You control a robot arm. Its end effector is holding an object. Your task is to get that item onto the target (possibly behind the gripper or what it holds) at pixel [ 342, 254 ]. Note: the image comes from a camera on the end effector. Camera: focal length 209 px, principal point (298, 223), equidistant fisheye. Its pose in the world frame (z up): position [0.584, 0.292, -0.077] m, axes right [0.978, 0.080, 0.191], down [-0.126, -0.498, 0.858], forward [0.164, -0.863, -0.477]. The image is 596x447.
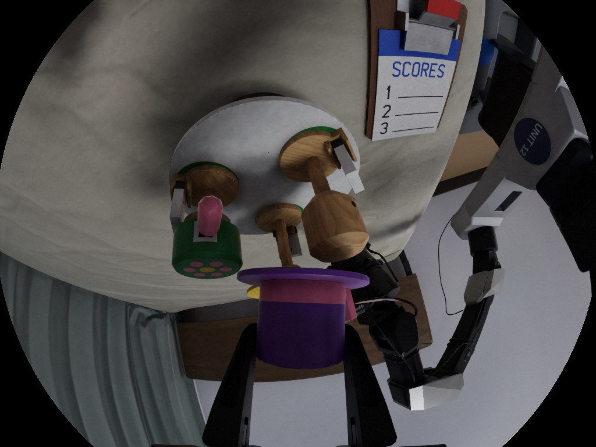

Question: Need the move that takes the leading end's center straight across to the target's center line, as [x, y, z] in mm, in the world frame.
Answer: [25.7, 5.5, 0.0]
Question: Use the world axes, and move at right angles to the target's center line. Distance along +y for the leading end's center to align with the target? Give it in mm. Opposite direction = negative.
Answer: 5.5
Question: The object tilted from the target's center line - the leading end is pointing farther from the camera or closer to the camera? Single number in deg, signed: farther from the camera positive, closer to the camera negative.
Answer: -3
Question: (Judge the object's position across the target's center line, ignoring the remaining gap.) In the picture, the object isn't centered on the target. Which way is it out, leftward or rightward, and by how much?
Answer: Leftward, 26.3 mm
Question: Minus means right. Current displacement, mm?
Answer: 26.3 mm
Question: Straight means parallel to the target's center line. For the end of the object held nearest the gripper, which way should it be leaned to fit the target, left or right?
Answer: right
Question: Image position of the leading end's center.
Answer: (303, 280)
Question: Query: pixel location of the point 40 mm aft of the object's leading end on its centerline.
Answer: (300, 348)
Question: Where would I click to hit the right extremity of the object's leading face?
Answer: (368, 279)
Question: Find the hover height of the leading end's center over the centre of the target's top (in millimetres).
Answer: 10.3 mm
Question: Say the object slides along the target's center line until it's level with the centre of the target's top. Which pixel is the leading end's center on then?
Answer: (299, 264)
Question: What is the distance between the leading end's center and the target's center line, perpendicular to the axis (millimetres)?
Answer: 26.3 mm
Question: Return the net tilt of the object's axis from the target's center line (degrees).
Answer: 15°
